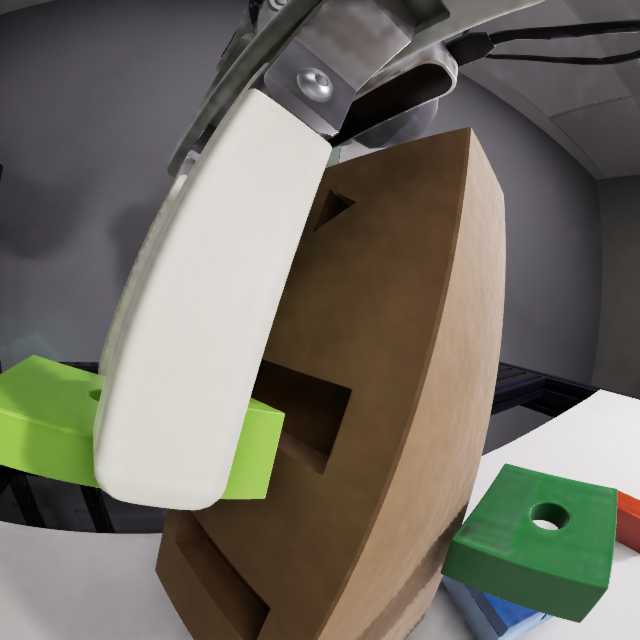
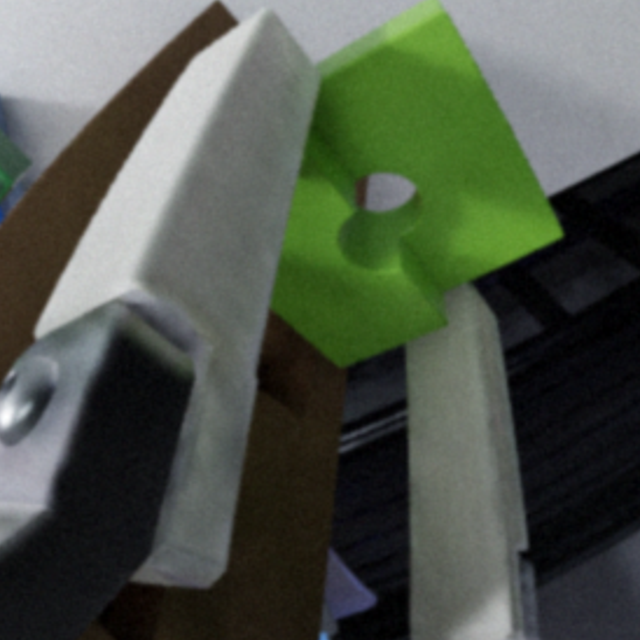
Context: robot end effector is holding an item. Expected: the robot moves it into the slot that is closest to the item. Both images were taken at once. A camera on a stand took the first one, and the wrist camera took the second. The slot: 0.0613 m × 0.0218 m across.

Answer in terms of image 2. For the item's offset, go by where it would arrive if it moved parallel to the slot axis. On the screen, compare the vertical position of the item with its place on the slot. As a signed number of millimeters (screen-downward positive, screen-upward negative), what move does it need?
+4 mm

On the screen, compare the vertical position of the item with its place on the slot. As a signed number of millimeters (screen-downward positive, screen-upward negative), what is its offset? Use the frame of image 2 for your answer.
-4 mm

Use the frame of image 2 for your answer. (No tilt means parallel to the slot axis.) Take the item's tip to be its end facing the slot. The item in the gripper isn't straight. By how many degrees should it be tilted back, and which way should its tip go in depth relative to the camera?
6°, tip away from the camera

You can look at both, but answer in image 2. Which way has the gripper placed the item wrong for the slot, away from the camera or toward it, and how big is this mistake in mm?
Away from the camera, 9 mm.

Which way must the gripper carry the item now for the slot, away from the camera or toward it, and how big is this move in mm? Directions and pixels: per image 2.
Toward the camera, 9 mm.

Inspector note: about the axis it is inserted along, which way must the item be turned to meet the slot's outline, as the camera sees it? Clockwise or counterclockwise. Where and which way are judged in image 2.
clockwise

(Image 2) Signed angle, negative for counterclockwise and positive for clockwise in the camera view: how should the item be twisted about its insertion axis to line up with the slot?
3°

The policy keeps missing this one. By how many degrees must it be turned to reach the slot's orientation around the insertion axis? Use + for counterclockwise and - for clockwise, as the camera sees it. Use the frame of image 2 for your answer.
-3°
